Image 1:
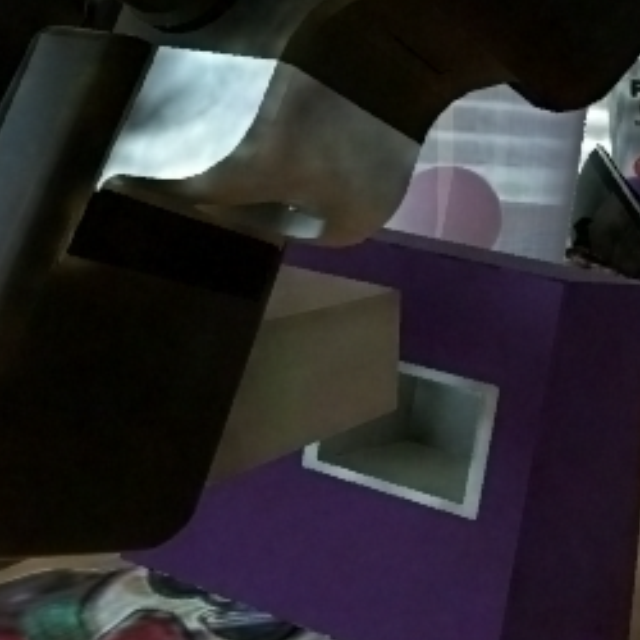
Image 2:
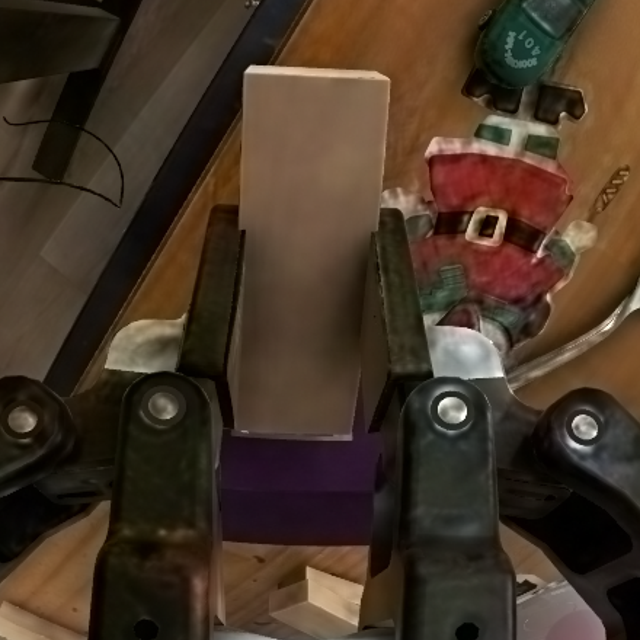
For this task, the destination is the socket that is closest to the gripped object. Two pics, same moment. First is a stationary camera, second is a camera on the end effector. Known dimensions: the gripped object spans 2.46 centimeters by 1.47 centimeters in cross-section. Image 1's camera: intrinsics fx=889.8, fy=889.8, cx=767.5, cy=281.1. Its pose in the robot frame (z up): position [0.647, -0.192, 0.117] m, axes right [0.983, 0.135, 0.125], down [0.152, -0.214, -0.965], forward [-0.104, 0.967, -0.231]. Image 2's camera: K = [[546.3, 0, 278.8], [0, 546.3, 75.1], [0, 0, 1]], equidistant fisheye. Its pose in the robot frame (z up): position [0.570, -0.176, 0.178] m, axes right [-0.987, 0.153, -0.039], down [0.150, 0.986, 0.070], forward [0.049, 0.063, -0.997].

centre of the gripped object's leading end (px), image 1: [317, 330]
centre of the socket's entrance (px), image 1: [396, 427]
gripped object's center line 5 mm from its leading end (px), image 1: [283, 339]
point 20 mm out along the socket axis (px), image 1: [281, 449]
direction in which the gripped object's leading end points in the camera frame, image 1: [0.33, -0.16, 0.93]
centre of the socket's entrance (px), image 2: [292, 412]
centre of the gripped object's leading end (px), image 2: [292, 412]
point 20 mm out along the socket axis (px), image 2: [296, 362]
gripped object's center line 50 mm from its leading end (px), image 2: [307, 205]
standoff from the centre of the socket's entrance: 18.0 mm
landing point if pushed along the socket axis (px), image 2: [289, 455]
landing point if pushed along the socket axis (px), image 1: [417, 327]

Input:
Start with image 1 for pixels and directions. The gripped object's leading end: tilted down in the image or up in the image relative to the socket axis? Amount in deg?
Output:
up, 10°

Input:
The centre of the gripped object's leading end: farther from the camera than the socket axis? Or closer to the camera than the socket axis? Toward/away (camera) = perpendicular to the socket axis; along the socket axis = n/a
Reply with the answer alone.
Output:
closer

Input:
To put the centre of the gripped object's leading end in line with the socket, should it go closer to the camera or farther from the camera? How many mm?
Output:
farther, 4.9 mm

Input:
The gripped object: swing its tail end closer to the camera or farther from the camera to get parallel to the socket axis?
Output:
closer
